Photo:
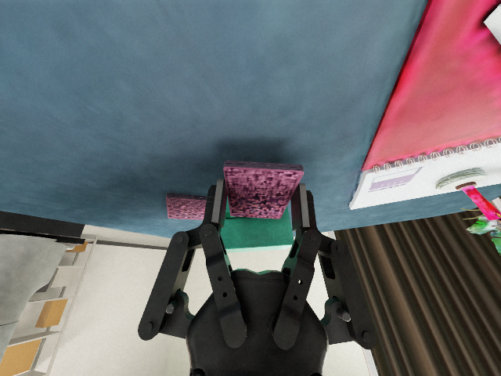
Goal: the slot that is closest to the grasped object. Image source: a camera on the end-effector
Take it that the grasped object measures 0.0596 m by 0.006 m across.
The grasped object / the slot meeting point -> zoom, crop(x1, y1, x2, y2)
crop(190, 150, 300, 260)
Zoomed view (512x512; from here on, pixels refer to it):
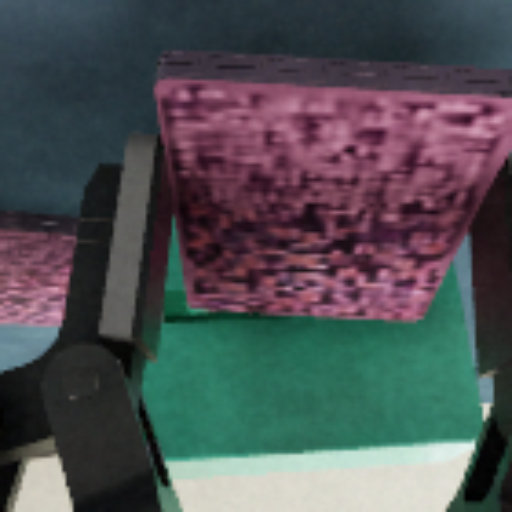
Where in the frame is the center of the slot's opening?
(276, 302)
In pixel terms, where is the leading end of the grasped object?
(305, 305)
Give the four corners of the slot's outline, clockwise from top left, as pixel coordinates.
(160, 291), (386, 282), (390, 313), (160, 323)
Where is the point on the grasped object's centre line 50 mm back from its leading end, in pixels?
(322, 205)
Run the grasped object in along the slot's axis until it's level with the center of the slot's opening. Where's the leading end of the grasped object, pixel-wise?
(299, 319)
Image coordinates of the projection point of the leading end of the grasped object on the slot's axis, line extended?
(280, 286)
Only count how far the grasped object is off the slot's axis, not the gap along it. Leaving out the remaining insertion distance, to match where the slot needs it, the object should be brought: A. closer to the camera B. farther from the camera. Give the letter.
B
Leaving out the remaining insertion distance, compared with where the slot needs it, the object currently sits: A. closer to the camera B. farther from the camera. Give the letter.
A
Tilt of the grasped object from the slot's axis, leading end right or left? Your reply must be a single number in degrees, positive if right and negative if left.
+4
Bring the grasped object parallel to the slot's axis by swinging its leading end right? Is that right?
no
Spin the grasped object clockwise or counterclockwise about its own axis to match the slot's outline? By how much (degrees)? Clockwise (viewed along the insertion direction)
counterclockwise, 7°
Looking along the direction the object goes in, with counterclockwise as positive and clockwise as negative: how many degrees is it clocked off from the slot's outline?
-7°
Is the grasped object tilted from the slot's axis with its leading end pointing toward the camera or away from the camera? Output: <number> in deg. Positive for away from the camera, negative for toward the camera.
-4
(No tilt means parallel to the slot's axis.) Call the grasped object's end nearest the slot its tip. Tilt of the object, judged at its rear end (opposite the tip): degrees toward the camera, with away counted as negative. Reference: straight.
-4°
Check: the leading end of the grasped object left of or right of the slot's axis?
right
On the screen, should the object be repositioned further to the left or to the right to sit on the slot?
It should be repositioned further to the left.
